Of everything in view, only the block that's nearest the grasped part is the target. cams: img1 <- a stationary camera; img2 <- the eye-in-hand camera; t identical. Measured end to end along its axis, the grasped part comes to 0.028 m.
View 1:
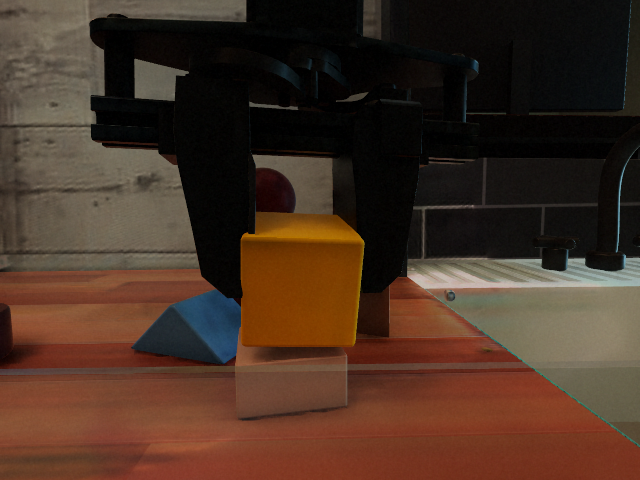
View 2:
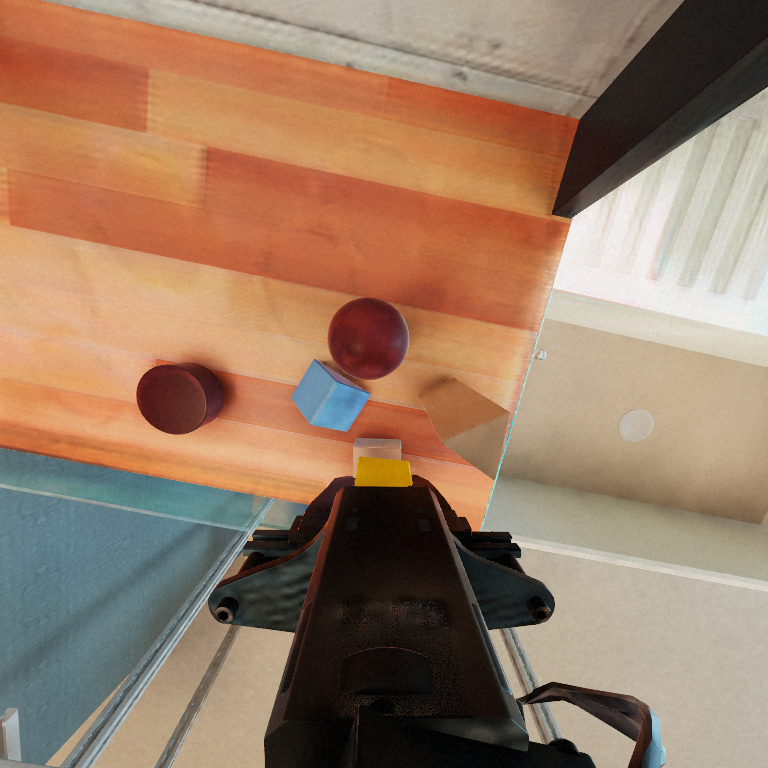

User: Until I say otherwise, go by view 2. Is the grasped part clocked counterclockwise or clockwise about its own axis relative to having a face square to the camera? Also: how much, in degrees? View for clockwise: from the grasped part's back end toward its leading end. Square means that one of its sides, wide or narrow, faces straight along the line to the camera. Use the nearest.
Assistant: clockwise, 7 degrees
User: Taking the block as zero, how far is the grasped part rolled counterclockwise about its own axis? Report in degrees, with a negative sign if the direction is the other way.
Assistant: -5
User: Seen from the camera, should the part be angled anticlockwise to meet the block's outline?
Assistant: Yes
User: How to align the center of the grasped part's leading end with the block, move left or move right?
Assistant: left
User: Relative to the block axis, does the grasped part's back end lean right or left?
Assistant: right
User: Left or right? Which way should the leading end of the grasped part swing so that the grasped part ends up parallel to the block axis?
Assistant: right
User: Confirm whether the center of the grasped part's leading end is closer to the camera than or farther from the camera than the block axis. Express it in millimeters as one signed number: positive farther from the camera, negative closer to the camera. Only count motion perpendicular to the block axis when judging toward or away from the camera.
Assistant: 2
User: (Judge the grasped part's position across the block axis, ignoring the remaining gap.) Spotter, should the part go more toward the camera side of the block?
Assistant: Yes
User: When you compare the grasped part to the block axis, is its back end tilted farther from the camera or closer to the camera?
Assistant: farther
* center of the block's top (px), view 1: (287, 339)
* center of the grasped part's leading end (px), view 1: (297, 320)
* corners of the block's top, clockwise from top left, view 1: (238, 326), (326, 320), (348, 354), (234, 364)
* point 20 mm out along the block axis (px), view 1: (286, 270)
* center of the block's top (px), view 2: (376, 470)
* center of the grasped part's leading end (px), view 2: (380, 478)
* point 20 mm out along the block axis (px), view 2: (375, 489)
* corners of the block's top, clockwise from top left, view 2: (352, 446), (401, 448), (399, 492), (352, 491)
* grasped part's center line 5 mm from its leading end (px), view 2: (380, 484)
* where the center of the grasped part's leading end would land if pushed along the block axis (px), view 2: (381, 473)
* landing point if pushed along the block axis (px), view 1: (297, 340)
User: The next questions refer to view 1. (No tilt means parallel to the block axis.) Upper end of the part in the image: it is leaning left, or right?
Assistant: right
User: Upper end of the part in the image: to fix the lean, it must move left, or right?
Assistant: left
